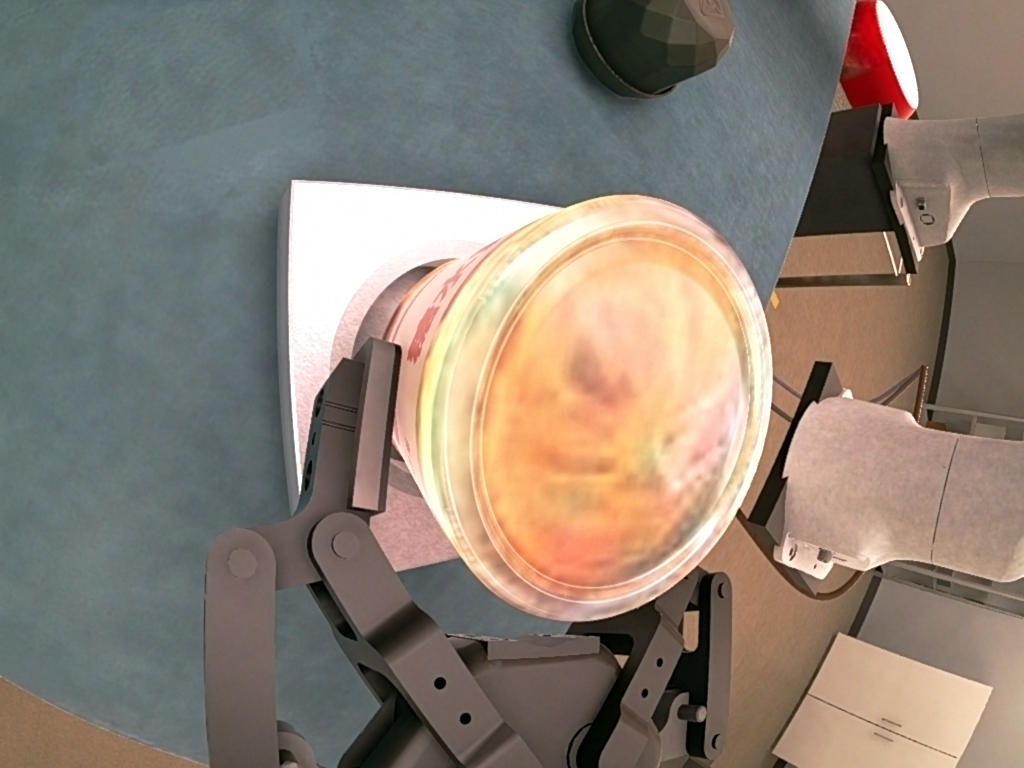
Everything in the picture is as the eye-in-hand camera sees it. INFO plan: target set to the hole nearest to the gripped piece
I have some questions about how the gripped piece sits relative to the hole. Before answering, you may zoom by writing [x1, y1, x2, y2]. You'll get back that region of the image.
[230, 50, 820, 640]
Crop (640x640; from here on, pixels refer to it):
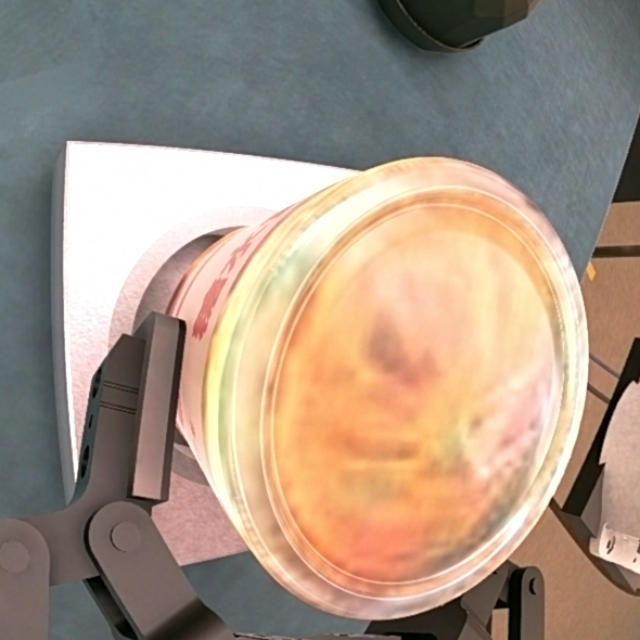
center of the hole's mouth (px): (250, 349)
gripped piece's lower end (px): (286, 352)
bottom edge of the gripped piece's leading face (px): (261, 478)
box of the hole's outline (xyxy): [130, 226, 349, 467]
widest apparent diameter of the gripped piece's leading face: 260 px
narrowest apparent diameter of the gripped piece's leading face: 231 px
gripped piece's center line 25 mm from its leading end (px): (332, 367)
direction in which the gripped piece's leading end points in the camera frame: [-0.48, -0.15, 0.87]
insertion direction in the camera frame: [-0.53, -0.10, 0.84]
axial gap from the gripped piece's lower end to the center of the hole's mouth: 37 mm
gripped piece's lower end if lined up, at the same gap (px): (307, 359)
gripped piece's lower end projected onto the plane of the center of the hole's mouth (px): (231, 343)
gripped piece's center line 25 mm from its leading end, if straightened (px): (338, 361)
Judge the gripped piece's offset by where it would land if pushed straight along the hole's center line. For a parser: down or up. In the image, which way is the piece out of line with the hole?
up
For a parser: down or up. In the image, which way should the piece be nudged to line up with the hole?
down
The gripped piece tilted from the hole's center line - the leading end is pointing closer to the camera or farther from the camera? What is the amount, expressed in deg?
3 deg farther
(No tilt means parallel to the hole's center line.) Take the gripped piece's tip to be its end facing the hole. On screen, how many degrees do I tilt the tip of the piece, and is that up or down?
3°, down
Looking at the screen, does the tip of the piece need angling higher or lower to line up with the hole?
Lower
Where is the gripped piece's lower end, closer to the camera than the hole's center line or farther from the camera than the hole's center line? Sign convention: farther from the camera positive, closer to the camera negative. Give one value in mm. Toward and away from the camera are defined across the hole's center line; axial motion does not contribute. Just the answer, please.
-7
